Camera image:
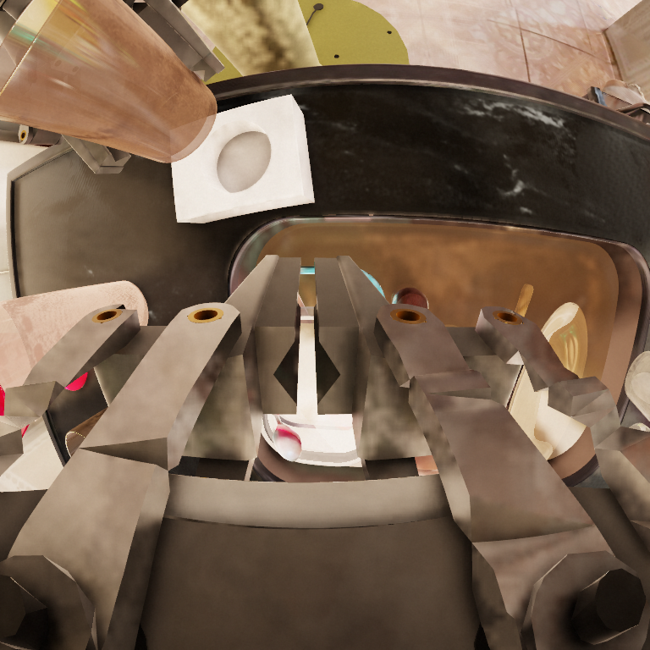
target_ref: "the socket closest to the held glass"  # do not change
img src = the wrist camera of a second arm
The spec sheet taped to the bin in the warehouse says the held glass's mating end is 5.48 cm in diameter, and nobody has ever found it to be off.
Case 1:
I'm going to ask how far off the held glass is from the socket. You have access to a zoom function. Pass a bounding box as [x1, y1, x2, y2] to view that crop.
[50, 0, 320, 270]
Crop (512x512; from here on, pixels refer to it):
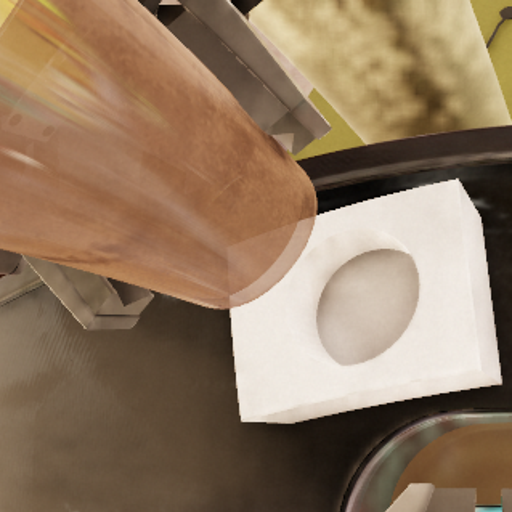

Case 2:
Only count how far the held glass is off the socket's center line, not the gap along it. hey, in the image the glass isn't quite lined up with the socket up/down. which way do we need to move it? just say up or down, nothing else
down

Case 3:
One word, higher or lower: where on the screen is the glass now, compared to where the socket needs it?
higher

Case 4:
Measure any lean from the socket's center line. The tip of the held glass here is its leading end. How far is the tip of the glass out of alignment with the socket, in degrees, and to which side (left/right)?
5 degrees, right

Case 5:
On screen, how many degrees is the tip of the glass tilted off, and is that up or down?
8°, down

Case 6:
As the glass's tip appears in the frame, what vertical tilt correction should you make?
Tip tilted up

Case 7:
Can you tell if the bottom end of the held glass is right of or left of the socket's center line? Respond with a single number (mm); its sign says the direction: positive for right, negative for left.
-9.7

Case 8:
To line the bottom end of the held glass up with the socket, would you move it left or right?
Right

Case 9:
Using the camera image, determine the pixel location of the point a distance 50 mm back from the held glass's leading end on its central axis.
(137, 167)

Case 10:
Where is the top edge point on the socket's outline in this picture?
(352, 229)

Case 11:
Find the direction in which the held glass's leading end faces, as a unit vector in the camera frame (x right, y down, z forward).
[0.22, -0.13, 0.97]

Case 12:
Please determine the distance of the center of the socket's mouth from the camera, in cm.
24.6 cm

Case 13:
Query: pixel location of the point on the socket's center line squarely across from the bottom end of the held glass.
(274, 255)

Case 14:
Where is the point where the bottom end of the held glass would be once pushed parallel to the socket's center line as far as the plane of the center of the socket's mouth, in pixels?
(327, 277)
